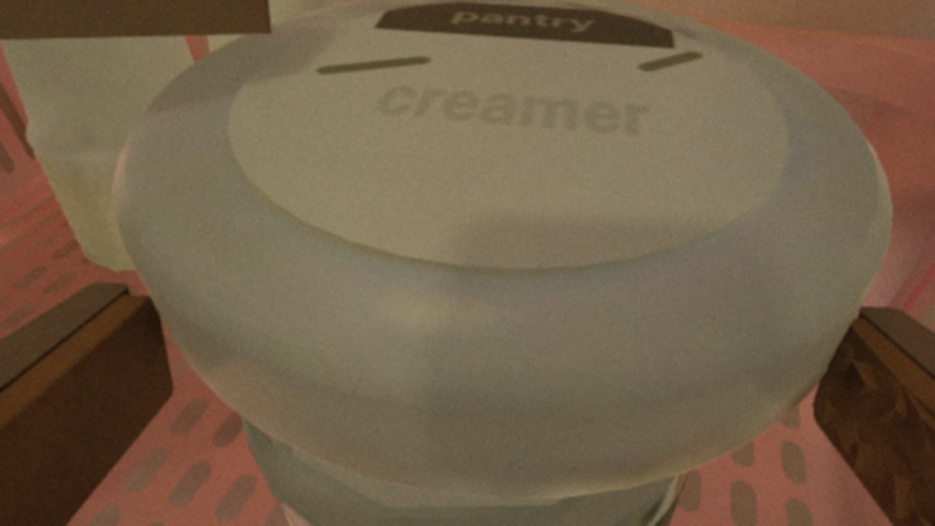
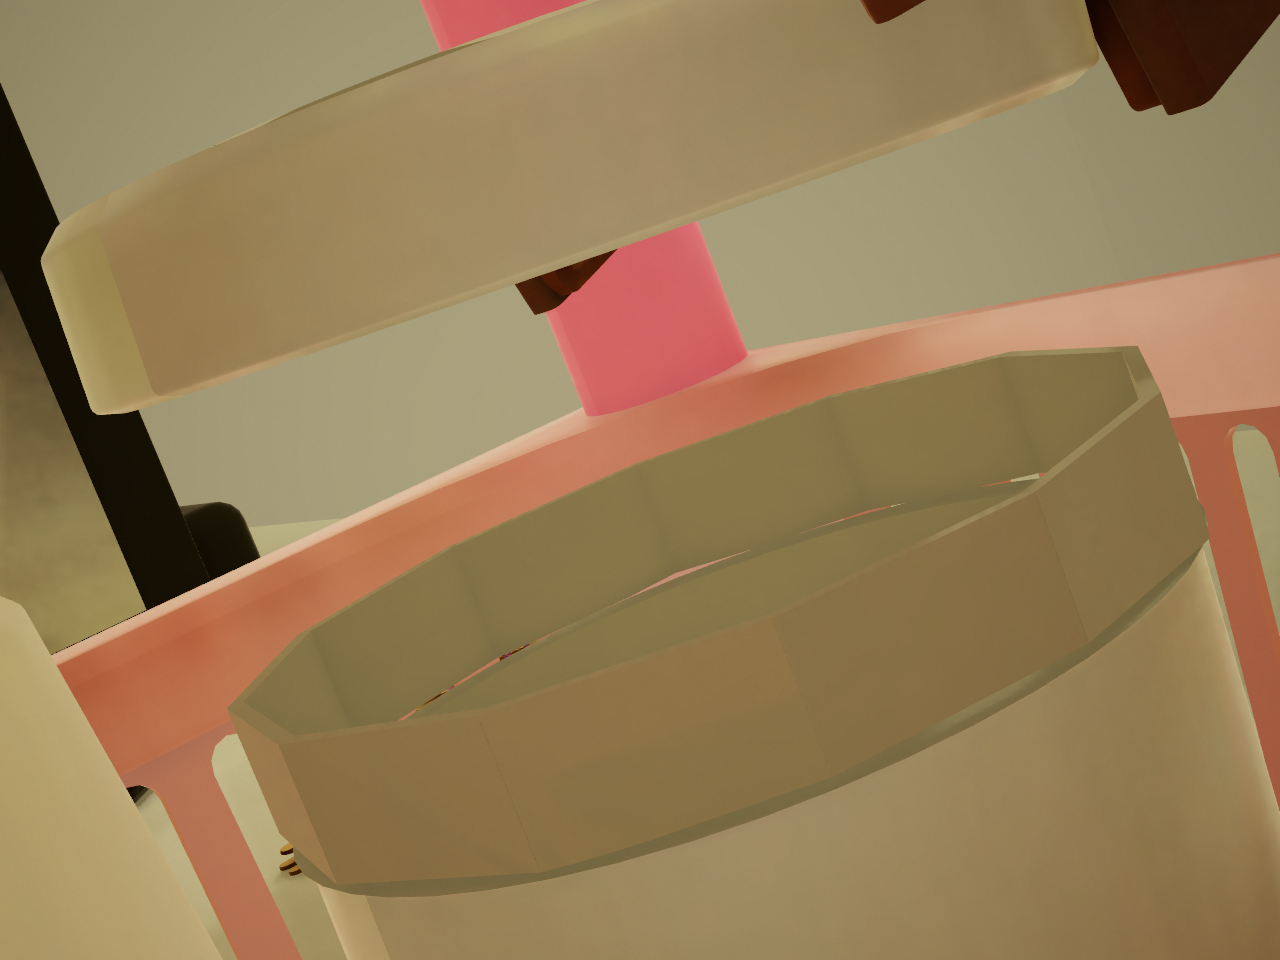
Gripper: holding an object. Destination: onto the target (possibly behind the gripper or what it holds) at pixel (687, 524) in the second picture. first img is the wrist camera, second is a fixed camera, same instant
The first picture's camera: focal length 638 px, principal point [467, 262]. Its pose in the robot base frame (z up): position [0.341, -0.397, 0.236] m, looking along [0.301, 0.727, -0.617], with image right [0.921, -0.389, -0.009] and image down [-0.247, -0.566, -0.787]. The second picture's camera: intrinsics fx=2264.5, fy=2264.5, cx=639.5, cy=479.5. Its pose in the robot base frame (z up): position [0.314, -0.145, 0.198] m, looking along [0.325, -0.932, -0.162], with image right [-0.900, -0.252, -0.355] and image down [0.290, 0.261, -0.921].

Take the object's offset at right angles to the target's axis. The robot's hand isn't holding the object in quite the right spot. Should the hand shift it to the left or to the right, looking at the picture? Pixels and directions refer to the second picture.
It should shift it to the left.
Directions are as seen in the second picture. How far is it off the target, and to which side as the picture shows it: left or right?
1 mm to the right
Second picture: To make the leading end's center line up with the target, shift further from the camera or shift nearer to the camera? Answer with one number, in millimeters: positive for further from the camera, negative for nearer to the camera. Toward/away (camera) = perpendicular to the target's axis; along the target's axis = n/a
-8
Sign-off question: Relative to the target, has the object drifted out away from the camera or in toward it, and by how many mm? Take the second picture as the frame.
Out away from the camera, 8 mm
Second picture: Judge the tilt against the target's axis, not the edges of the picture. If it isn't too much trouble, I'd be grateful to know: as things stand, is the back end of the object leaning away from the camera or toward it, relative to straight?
Away
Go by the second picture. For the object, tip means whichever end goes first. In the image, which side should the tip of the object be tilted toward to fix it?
Right
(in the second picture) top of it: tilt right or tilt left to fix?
left
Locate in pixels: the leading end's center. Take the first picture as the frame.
[497, 208]
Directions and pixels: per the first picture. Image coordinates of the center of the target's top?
[466, 301]
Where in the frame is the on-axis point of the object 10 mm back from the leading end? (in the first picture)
[499, 146]
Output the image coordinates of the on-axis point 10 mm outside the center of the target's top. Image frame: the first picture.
[465, 255]
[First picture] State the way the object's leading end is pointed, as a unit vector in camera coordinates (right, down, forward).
[0.00, 0.75, 0.66]
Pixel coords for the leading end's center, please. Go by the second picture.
[597, 249]
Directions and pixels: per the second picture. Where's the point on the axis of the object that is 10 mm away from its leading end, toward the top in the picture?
[558, 137]
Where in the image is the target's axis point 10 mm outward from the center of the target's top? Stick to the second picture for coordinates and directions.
[645, 413]
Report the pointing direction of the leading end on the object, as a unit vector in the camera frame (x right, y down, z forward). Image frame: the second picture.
[0.33, 0.94, 0.12]
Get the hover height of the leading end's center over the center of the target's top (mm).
24
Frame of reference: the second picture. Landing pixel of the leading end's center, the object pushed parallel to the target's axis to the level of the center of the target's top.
[694, 503]
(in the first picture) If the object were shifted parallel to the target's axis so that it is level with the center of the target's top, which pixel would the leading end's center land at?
[494, 329]
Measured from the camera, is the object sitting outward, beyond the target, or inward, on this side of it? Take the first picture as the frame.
Inward
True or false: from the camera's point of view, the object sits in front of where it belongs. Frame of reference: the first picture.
True
